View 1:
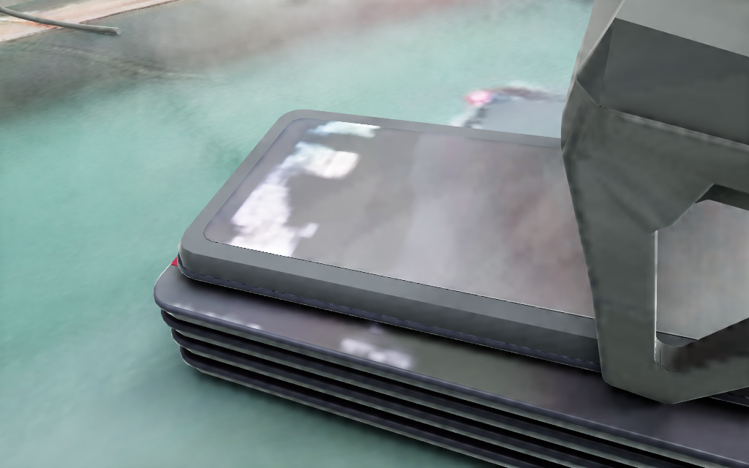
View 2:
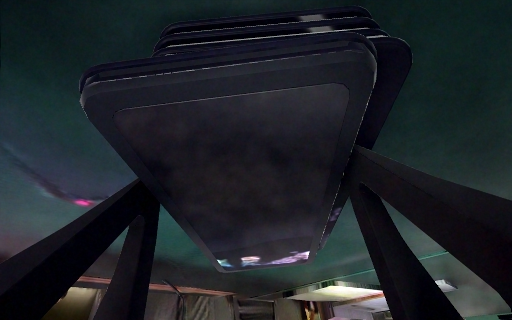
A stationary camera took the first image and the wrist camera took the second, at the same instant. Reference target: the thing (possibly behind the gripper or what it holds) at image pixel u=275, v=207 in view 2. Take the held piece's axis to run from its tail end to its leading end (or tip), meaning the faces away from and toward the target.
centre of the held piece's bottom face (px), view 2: (255, 210)
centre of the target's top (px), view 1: (478, 264)
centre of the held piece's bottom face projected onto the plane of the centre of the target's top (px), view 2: (255, 205)
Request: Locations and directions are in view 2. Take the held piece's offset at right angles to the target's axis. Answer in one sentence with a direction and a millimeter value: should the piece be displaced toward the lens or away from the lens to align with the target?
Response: It should be displaced 3.6 mm away from the lens.
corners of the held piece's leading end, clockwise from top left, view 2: (62, 66), (385, 24), (313, 253), (217, 263)
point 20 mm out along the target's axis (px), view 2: (279, 245)
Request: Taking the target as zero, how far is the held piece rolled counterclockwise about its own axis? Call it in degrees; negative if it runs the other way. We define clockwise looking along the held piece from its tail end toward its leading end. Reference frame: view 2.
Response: +2
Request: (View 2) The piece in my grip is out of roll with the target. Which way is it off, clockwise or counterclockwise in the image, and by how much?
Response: Counterclockwise, by 2°.
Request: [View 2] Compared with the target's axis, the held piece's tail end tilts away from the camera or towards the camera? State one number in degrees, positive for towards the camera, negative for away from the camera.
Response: 0
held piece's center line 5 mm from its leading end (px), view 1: (502, 219)
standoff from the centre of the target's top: 2.7 mm
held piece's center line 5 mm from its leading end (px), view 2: (256, 219)
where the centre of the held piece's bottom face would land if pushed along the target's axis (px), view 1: (501, 240)
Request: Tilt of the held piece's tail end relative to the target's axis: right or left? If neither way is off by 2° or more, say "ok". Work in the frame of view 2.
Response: ok
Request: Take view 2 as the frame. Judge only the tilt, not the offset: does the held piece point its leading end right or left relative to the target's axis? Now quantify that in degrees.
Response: left, 1°
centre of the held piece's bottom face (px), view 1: (501, 233)
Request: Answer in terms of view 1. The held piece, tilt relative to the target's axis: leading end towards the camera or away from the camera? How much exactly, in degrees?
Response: away, 1°
